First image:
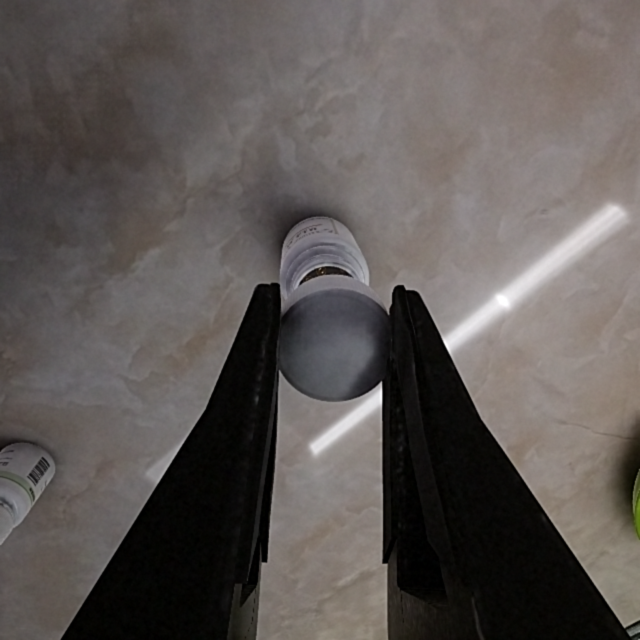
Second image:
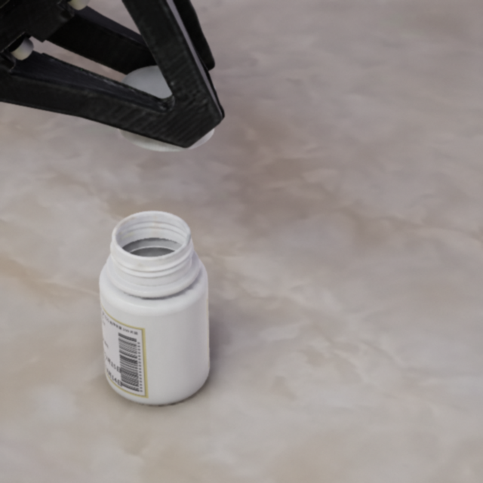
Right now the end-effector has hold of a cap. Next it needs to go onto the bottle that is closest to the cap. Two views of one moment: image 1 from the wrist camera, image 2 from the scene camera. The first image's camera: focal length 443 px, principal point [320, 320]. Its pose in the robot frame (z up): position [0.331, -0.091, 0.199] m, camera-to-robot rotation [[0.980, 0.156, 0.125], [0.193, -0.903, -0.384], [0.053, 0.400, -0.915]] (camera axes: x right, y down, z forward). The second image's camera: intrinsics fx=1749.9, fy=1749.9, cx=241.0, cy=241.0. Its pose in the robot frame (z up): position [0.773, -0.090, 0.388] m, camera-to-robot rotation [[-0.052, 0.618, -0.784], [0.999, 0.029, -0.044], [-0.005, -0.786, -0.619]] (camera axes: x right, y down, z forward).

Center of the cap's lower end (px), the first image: [332, 329]
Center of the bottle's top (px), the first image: [327, 297]
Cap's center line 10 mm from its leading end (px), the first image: [334, 344]
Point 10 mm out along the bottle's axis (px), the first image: [330, 308]
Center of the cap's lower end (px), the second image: [165, 125]
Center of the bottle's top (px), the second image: [151, 234]
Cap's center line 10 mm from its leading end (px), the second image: [167, 96]
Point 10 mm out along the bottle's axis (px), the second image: [150, 208]
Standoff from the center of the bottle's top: 38.7 mm
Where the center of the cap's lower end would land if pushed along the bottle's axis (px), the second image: [169, 229]
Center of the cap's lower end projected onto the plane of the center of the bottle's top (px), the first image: [323, 280]
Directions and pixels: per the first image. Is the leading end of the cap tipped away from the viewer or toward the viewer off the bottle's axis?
Away
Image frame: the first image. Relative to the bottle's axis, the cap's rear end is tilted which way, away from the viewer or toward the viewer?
Toward
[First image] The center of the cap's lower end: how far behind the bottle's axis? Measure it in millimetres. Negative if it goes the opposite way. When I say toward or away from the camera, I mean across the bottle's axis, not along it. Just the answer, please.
-6.0
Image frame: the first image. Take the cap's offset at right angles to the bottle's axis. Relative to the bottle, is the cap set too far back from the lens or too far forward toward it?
Too far forward toward the lens, 6.0 mm.
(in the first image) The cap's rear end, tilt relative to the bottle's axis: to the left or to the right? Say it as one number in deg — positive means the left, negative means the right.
1
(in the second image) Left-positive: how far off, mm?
-5.7 mm
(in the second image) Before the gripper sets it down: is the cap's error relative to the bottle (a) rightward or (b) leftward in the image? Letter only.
a
